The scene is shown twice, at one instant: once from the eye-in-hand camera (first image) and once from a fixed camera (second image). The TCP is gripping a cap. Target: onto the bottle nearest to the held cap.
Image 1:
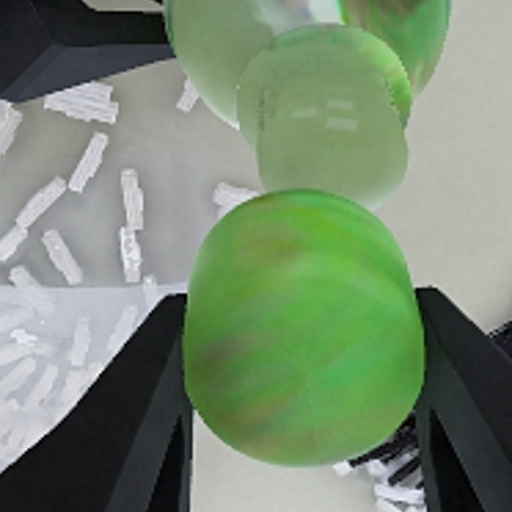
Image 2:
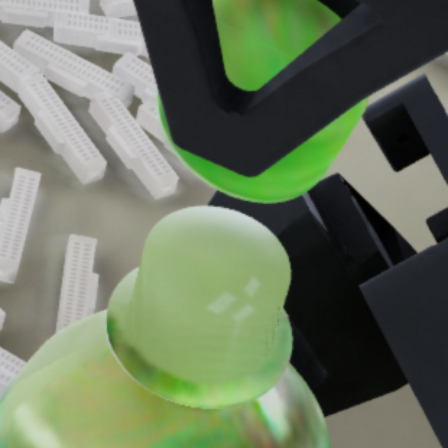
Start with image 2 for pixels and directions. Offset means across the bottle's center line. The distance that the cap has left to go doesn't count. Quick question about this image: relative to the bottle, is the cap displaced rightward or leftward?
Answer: It's displaced leftward.

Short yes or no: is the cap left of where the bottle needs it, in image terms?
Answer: Yes

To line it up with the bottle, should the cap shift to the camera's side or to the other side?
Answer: the camera's side

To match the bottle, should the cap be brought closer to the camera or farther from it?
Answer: Closer

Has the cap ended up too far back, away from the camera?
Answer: Yes

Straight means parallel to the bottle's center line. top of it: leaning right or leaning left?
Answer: right
